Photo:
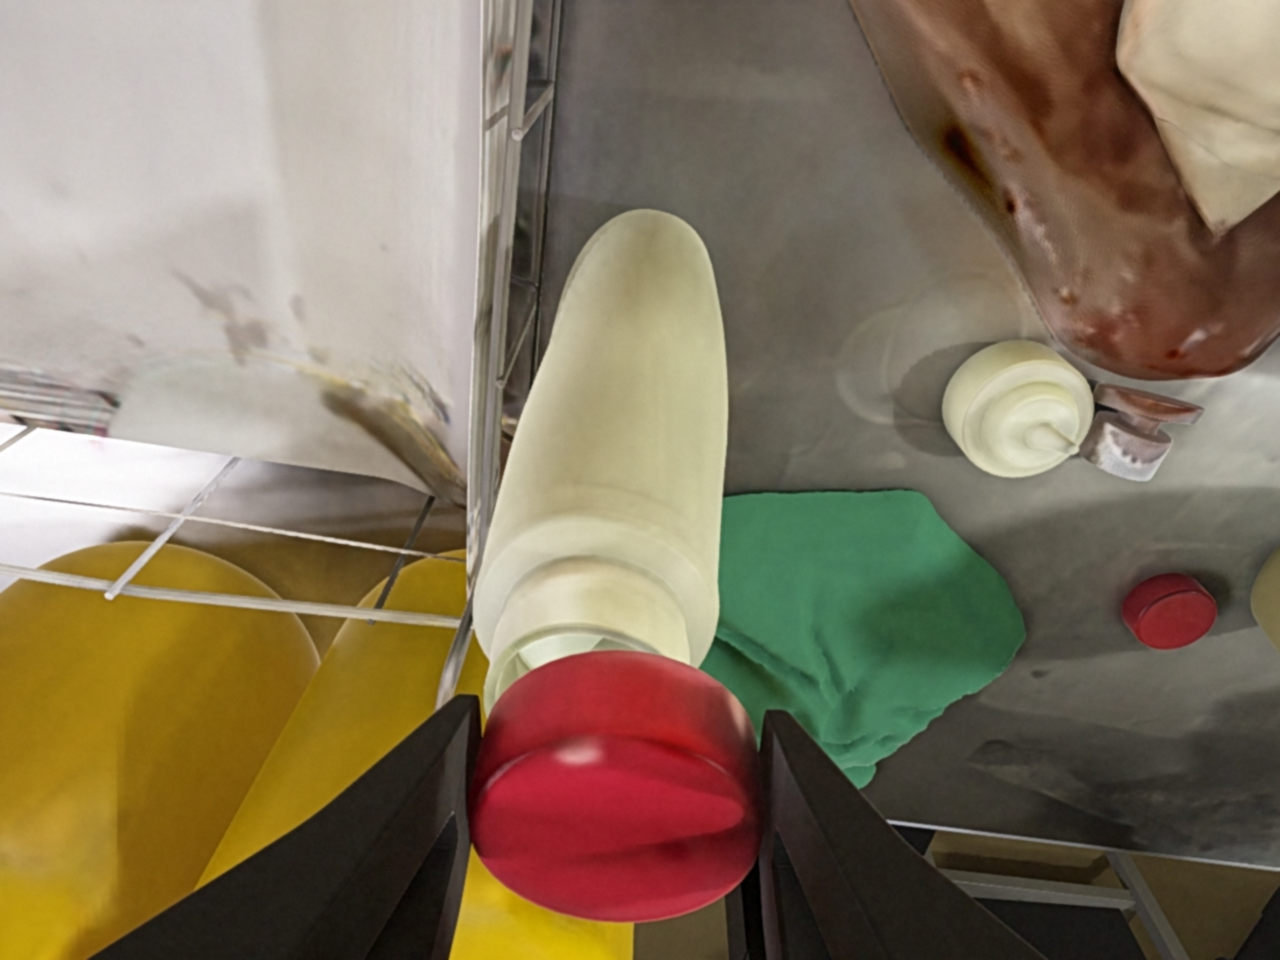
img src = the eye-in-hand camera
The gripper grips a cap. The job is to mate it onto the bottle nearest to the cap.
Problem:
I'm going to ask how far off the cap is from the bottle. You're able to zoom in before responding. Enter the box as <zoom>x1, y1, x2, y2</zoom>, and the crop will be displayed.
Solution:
<zoom>390, 400, 950, 960</zoom>
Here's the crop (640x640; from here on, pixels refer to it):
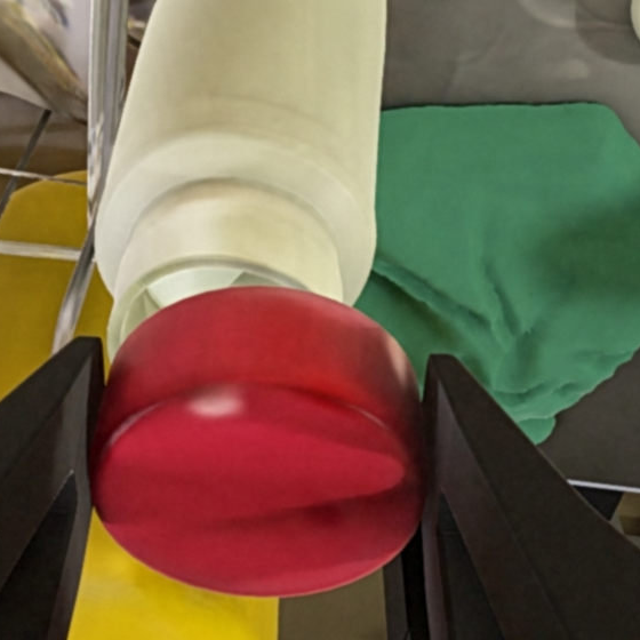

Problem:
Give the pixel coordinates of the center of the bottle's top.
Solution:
[222, 349]

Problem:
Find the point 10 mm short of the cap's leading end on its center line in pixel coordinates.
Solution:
[258, 473]

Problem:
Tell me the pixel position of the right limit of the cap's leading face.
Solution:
[418, 416]

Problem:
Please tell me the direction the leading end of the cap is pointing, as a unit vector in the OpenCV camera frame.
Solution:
[0.03, -0.50, 0.87]

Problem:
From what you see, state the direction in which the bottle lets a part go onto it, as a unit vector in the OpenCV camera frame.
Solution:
[0.03, -0.48, 0.88]

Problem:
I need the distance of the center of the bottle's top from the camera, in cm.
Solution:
13.2 cm

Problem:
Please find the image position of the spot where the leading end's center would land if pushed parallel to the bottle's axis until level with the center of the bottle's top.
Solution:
[268, 318]

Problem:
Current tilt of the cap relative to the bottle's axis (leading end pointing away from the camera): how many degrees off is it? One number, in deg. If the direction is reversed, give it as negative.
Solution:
-1

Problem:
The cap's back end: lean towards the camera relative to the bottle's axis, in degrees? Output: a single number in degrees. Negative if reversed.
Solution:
-1

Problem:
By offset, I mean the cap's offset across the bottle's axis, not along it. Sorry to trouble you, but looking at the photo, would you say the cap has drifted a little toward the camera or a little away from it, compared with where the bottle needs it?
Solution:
toward

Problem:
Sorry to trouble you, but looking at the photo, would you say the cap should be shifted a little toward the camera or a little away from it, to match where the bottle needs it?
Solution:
away

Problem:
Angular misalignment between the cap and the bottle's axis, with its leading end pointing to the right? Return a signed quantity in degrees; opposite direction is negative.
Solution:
0
